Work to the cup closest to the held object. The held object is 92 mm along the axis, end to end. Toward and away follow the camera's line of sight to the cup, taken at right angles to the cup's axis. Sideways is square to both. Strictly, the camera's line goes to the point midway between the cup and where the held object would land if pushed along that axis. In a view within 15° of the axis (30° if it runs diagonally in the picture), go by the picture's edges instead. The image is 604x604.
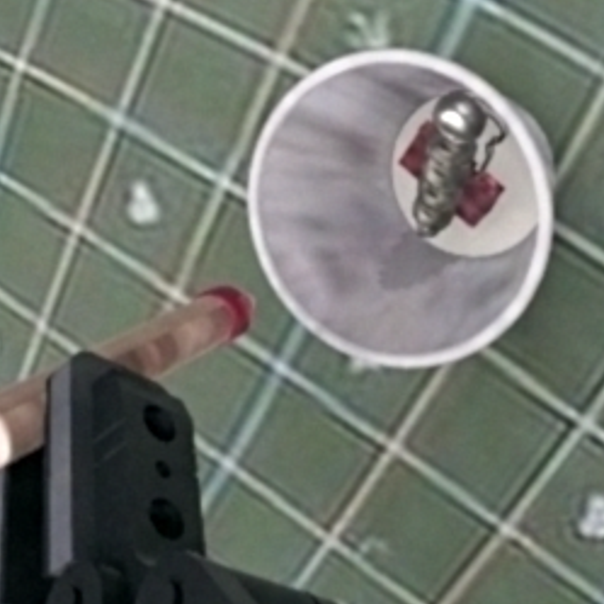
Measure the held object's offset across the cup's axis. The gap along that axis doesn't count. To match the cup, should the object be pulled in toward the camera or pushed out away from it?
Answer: Pulled in
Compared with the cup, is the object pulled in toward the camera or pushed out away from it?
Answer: Pushed out
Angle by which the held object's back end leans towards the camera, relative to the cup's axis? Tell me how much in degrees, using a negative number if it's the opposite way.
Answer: 1
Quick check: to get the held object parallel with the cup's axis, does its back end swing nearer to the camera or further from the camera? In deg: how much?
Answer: Further, 1°
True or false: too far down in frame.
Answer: True
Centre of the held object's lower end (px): (253, 298)
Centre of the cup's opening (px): (391, 212)
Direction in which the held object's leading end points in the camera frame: [0.57, -0.29, 0.77]
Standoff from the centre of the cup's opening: 1.72 cm
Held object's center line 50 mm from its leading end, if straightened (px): (131, 362)
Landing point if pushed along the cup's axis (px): (284, 282)
